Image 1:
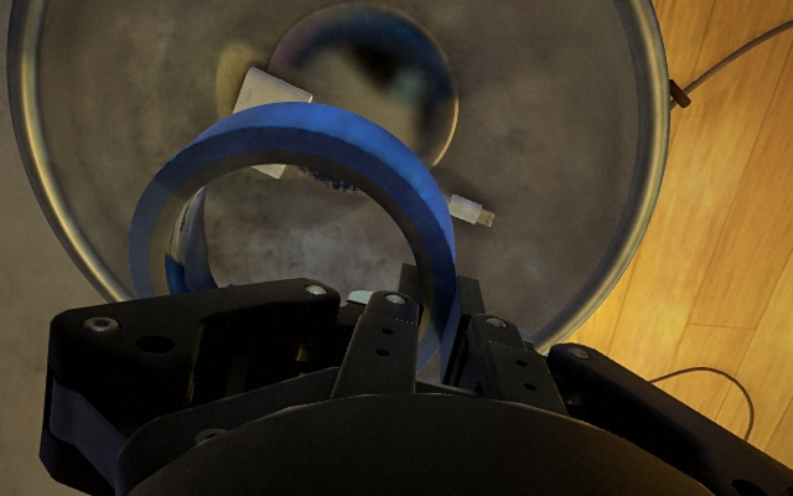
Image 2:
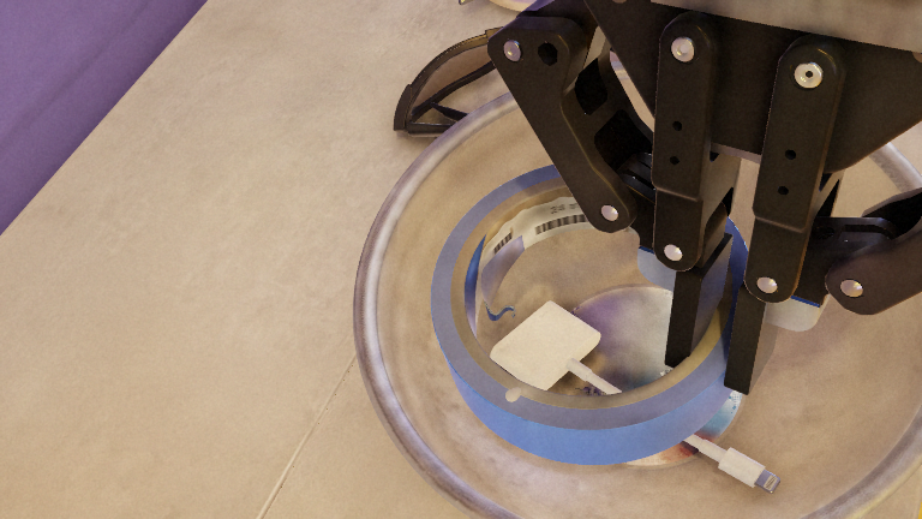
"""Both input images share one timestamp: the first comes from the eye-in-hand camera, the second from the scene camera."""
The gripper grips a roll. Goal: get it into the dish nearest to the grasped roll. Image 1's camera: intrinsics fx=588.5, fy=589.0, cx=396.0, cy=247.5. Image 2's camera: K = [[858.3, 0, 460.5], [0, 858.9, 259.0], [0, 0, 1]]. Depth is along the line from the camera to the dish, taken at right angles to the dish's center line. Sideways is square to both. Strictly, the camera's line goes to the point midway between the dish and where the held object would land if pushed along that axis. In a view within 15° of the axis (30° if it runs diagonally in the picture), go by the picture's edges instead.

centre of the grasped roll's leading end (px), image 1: (308, 247)
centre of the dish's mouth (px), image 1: (331, 174)
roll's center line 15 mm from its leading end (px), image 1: (298, 271)
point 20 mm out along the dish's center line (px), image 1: (320, 201)
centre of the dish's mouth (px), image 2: (639, 266)
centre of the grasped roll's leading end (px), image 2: (591, 322)
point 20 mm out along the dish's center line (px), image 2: (638, 230)
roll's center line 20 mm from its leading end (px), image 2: (588, 288)
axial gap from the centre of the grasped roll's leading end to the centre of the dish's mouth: 0.1 cm
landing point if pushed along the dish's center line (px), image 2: (591, 324)
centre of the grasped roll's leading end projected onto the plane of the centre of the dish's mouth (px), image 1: (308, 245)
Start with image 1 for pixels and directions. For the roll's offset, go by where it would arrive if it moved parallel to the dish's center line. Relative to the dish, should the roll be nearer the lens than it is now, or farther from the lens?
Nearer
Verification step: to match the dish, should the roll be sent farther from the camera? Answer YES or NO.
NO
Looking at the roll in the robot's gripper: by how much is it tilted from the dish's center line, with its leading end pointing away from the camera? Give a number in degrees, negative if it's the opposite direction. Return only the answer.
0
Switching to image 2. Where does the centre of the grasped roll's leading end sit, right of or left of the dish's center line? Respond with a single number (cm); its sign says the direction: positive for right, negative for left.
-1.6
